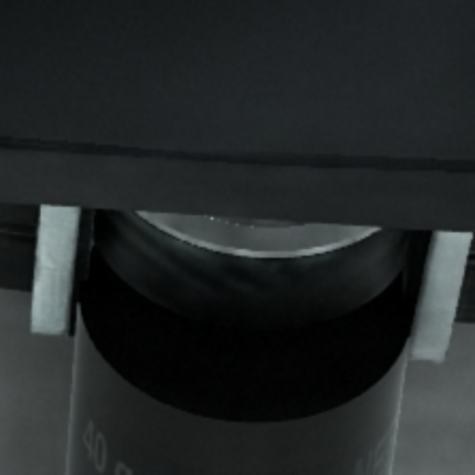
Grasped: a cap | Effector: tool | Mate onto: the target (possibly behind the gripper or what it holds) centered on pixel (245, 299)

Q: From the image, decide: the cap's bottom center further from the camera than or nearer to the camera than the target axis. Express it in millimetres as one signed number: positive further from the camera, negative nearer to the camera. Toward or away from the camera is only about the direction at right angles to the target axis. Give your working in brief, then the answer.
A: Bottom at (250, 209), target at (245, 299)
Gap along the axis ≈ 3.5 mm
Pushed straight on, it lands at (248, 230)
Its miss has a component of 68.8 px further from the camera
Scale that way ≈ 5.95 px/mm
Offset = 68.8 / 5.95 = 11.6 mm
=> 11.6
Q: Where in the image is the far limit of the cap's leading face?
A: (262, 95)
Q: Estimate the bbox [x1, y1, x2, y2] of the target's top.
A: [77, 179, 413, 423]
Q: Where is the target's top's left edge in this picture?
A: (77, 282)
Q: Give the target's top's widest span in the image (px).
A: 336
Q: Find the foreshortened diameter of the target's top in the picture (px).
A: 241
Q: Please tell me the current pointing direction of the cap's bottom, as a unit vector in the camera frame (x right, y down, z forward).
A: [-0.08, 0.68, 0.73]
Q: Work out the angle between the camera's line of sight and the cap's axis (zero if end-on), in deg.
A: 46
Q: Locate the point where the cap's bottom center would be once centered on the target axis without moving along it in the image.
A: (247, 278)
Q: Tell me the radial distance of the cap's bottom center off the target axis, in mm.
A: 11.6
